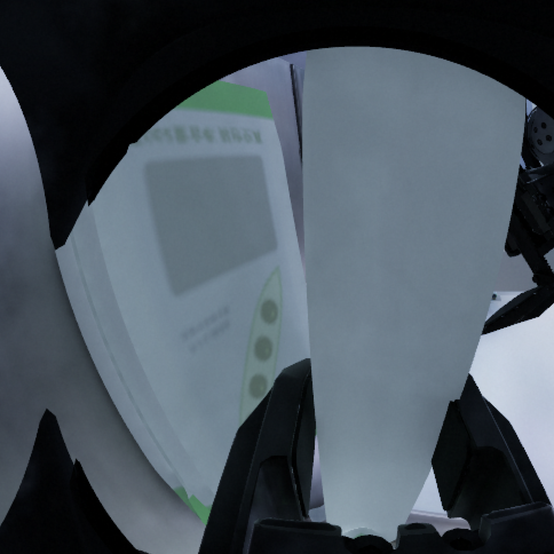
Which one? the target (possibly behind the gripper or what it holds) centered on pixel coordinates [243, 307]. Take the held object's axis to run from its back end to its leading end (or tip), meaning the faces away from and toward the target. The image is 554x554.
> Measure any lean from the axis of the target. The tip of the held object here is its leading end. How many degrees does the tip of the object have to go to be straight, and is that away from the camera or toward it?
24°, away from the camera
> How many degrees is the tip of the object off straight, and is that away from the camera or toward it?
24°, toward the camera
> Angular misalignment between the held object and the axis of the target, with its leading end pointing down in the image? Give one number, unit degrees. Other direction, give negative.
-1
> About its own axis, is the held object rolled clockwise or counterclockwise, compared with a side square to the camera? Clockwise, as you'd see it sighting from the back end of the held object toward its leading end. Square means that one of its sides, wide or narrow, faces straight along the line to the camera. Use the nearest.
Counterclockwise
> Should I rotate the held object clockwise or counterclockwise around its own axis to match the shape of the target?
Clockwise
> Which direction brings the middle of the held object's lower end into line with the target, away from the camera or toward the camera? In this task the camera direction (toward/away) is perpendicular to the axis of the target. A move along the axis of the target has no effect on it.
Away
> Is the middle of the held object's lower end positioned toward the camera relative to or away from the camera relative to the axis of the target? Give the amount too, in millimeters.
Toward, 7 mm
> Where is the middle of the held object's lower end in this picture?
[330, 308]
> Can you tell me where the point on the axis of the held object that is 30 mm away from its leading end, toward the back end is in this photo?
[401, 310]
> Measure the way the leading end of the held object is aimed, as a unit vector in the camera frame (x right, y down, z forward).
[-1.00, -0.03, -0.01]
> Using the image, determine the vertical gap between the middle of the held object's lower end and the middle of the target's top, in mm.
56 mm
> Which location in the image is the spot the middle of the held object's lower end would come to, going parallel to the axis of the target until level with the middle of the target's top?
[233, 306]
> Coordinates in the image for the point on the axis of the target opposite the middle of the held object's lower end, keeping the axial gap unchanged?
[337, 309]
